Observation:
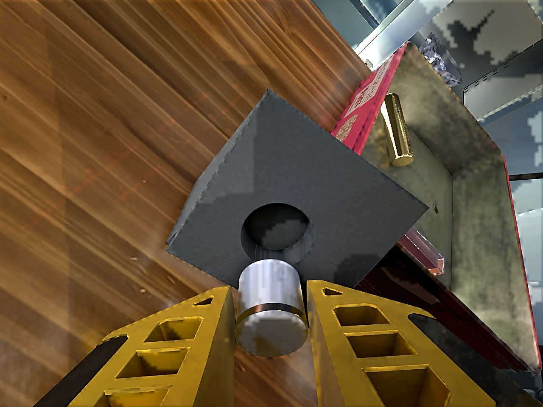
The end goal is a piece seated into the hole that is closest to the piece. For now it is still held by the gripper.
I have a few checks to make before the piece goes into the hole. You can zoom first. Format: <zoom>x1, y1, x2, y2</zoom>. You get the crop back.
<zoom>170, 130, 390, 350</zoom>
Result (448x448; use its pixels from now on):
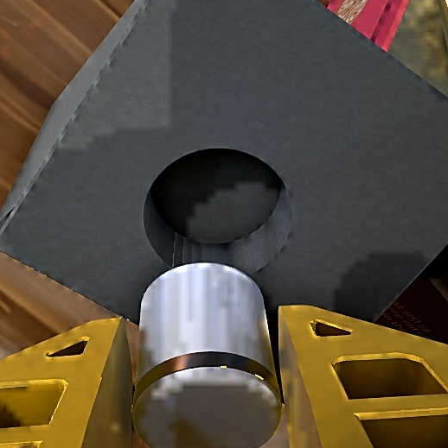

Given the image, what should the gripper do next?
Tilt the piece's rear end 12° toward the viewer, pivoting on its leading end. Move the piece 3.3 mm to the right and 15.8 mm toward the viewer. Then push it straight in.
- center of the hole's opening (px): (217, 217)
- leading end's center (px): (202, 305)
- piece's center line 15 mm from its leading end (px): (205, 379)
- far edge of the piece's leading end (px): (204, 345)
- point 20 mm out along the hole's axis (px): (222, 284)
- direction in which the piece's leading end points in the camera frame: [-0.04, -0.53, 0.84]
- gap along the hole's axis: 2.7 mm
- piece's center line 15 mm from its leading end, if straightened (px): (203, 365)
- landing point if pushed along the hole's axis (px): (202, 296)
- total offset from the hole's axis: 16.2 mm
